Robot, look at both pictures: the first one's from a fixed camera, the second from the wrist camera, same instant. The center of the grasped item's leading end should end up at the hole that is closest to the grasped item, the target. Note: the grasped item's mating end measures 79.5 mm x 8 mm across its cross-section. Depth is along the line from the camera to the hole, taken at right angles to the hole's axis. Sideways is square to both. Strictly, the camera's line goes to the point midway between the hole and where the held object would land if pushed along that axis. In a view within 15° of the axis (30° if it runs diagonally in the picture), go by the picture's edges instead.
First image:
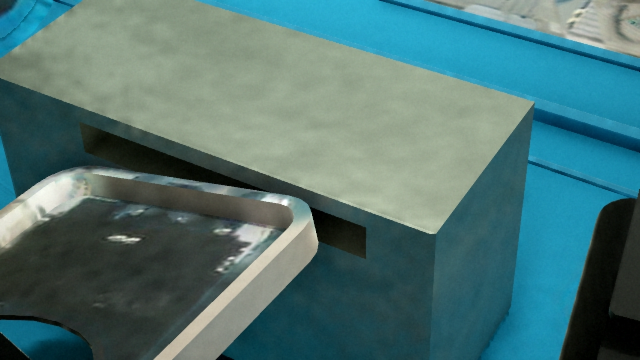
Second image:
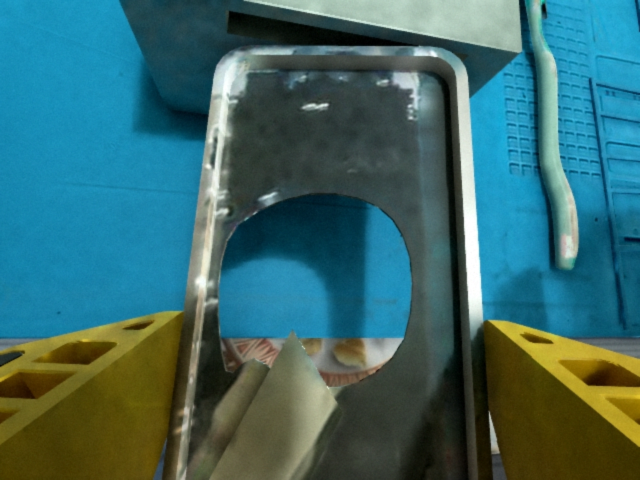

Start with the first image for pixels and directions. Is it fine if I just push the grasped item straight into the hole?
No. Tilt the grasped item's back end 3 degrees toward the bottom of the picture and 2 degrees further from the camera, pivoting on its leading end. Twist it 14 degrees clockwise, as seen from its back end. Shift the grasped item 0.25 cm toward the bottom of the picture and 0.28 cm nearer to the camera. Then push it straight in.
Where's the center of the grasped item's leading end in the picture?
(192, 194)
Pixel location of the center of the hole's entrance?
(215, 186)
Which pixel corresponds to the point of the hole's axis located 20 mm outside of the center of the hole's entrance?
(164, 236)
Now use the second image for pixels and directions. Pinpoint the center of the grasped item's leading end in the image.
(339, 55)
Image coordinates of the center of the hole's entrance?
(351, 44)
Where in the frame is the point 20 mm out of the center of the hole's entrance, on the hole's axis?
(349, 99)
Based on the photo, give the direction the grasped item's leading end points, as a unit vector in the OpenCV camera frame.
[0.04, -0.97, 0.23]
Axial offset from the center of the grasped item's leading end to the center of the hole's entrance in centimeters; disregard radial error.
0.42 cm
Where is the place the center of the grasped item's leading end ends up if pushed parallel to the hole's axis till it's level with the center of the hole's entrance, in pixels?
(339, 43)
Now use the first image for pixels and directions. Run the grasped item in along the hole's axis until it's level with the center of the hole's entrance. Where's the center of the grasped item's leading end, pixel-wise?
(202, 184)
